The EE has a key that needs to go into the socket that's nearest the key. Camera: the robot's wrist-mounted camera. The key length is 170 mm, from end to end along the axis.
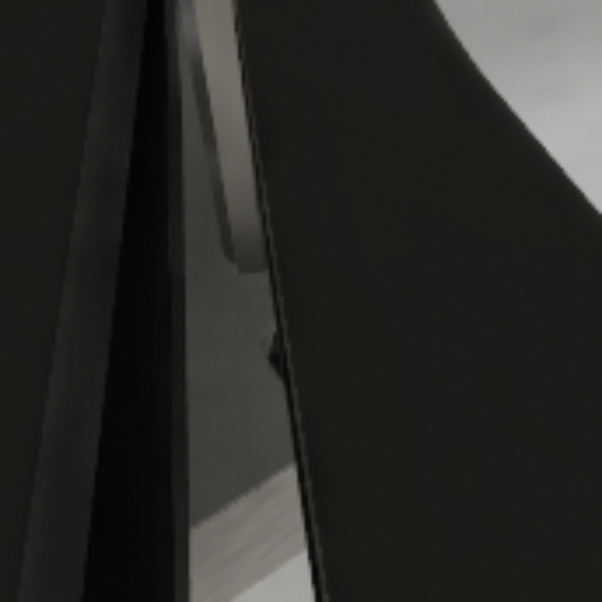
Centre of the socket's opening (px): (311, 341)
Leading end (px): (249, 250)
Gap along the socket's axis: 13.2 mm
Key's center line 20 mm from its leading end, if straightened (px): (272, 129)
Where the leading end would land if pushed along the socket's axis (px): (236, 317)
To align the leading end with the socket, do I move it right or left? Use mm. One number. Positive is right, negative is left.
7.9
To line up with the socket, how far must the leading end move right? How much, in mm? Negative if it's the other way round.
7.9
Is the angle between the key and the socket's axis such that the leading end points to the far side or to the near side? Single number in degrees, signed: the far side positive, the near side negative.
9
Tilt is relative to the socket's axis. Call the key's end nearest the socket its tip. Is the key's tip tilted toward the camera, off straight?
No.
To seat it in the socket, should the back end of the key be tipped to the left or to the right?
right
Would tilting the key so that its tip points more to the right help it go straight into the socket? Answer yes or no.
no
